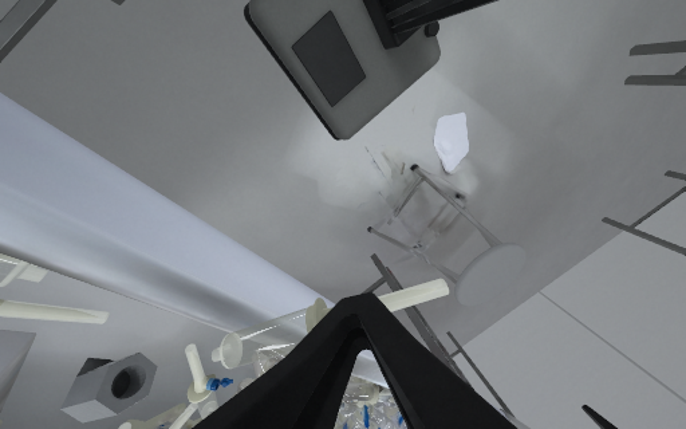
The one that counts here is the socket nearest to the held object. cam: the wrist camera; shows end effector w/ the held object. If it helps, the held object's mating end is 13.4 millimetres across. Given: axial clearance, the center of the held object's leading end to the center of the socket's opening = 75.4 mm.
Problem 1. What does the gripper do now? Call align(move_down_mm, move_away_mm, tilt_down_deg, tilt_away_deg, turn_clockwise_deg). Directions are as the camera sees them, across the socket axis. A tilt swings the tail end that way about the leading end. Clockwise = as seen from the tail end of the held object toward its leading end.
align(0.2, 6.4, 0, -14, 0)
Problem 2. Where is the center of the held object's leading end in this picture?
(215, 355)
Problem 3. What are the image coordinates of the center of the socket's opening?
(129, 381)
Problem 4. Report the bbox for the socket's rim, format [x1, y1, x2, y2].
[111, 364, 146, 399]
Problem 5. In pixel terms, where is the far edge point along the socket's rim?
(146, 376)
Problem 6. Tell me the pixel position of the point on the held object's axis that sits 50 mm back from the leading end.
(328, 321)
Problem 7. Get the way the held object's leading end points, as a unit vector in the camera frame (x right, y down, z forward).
[-0.94, 0.32, 0.08]
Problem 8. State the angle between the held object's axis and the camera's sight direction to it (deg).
52°
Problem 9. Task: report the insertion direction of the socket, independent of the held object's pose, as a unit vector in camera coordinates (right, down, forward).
[-0.87, 0.40, 0.30]
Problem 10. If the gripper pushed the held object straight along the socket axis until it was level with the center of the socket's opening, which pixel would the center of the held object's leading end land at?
(114, 385)
